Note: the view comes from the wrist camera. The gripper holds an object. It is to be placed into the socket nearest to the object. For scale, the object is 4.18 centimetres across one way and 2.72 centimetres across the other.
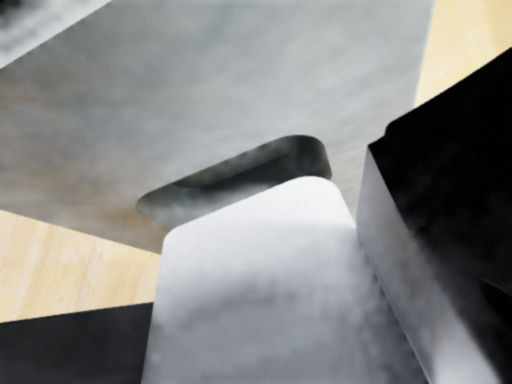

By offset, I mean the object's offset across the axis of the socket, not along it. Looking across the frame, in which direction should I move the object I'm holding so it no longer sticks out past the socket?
To the left.
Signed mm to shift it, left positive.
2 mm
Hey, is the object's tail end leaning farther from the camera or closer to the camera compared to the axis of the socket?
Closer
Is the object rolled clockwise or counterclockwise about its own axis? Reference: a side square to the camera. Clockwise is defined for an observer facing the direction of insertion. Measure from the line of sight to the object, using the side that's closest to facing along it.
Counterclockwise
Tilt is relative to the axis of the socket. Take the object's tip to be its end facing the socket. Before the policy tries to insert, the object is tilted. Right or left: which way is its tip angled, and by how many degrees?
Right, 5 degrees
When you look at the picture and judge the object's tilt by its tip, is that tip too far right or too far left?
The tip is too far right.
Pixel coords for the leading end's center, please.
x=258, y=238
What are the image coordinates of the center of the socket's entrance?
x=239, y=195
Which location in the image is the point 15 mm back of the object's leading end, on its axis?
x=267, y=299
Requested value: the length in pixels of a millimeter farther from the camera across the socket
1.8
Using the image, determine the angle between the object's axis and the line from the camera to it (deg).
52
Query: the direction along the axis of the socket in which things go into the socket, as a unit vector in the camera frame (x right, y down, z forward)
[-0.22, -0.86, 0.45]
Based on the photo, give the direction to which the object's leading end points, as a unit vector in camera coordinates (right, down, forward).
[-0.10, -0.68, 0.73]
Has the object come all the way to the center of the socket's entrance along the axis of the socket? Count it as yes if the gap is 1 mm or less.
No
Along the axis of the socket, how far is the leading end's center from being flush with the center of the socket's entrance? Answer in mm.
12 mm
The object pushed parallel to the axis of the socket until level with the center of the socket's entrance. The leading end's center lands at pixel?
x=247, y=193
